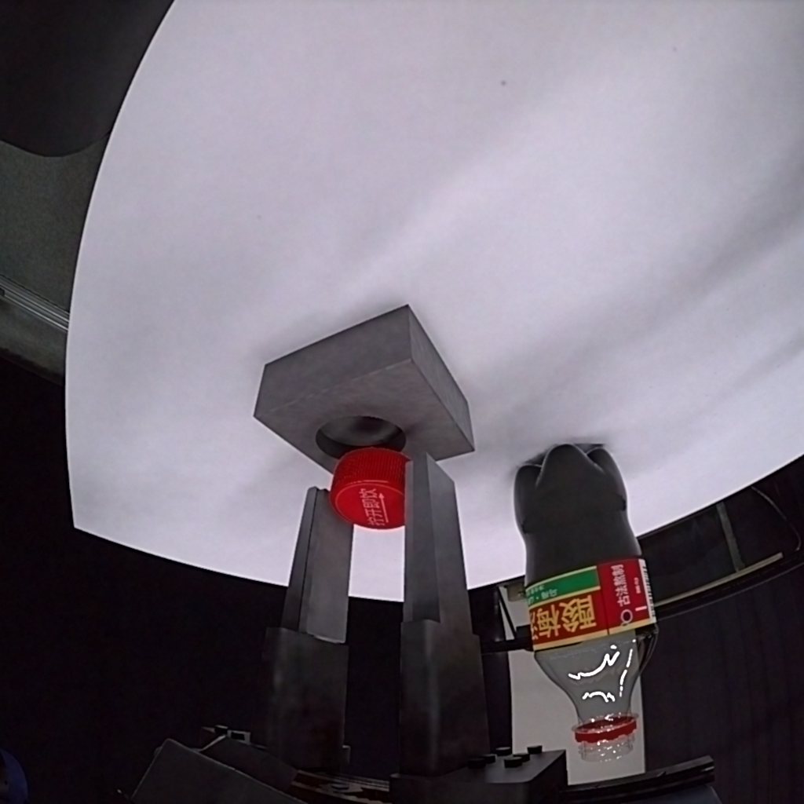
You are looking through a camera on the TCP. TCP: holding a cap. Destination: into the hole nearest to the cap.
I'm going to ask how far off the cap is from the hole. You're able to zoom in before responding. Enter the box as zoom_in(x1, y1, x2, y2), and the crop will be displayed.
zoom_in(230, 340, 460, 570)
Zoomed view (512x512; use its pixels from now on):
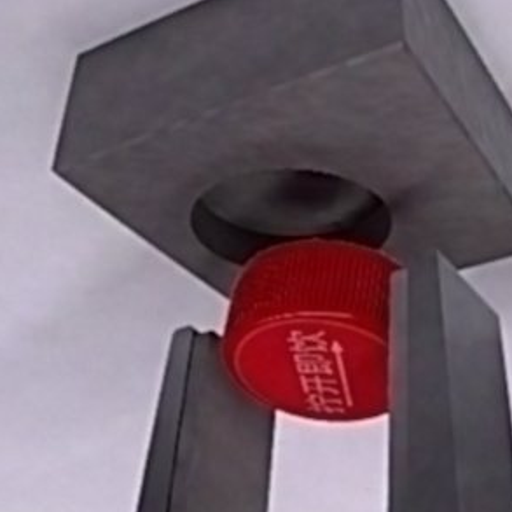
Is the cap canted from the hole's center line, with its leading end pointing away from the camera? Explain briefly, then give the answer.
If it were straight, the cap would be seen about 64° from end-on
It's seen about 51° from end-on
Its tail end leans 64 - 51 = 13° towards the camera, so its leading end points away from the camera
Answer: Yes
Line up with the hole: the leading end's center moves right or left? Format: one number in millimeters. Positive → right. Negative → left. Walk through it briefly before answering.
Leading end at (331, 305), hole at (290, 226)
Gap along the axis ≈ 13.0 mm
Pushed straight in, it lands at (331, 231)
Its miss has a component of 40.7 px right
Scale that way ≈ 6.38 px/mm
Offset = 40.7 / 6.38 = 6.4 mm
Answer: -6.4
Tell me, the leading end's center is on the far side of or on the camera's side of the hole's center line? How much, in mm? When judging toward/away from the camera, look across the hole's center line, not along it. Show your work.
Leading end at (331, 305), hole at (290, 226)
Gap along the axis ≈ 13.0 mm
Pushed straight in, it lands at (331, 231)
Its miss has a component of 4.6 px away from the camera
Scale that way ≈ 3.28 px/mm
Offset = 4.6 / 3.28 = 1.4 mm
Answer: Far side, 1.4 mm
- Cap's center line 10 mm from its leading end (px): (323, 359)
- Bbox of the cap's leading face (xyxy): [234, 237, 430, 363]
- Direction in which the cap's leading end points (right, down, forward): [0.08, -0.64, 0.76]
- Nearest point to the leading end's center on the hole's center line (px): (289, 301)
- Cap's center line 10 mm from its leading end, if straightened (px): (332, 367)
